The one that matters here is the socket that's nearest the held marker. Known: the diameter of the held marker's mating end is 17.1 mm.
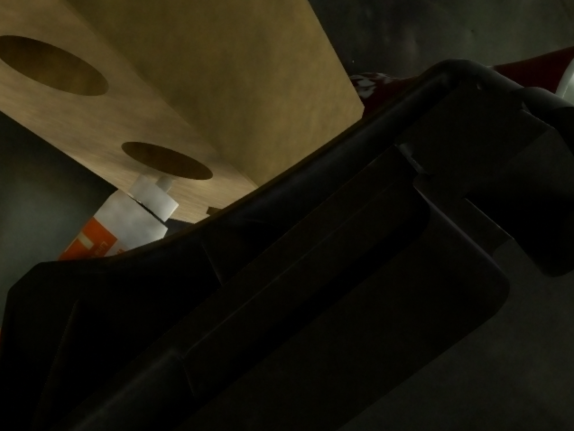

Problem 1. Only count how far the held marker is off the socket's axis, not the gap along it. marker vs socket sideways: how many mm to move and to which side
2.0 mm, left

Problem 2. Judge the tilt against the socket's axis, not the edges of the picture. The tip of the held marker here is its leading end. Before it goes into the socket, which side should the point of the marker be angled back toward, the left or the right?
It should be angled back toward the left.

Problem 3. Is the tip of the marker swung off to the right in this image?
Yes.

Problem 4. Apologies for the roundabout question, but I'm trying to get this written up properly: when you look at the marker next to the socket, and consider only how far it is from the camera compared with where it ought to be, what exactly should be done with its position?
Move it closer to the camera

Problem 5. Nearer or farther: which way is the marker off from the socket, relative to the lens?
Farther

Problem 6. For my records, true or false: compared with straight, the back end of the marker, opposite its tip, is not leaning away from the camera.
False

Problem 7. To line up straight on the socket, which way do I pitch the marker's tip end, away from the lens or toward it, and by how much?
Away from the lens, 9°
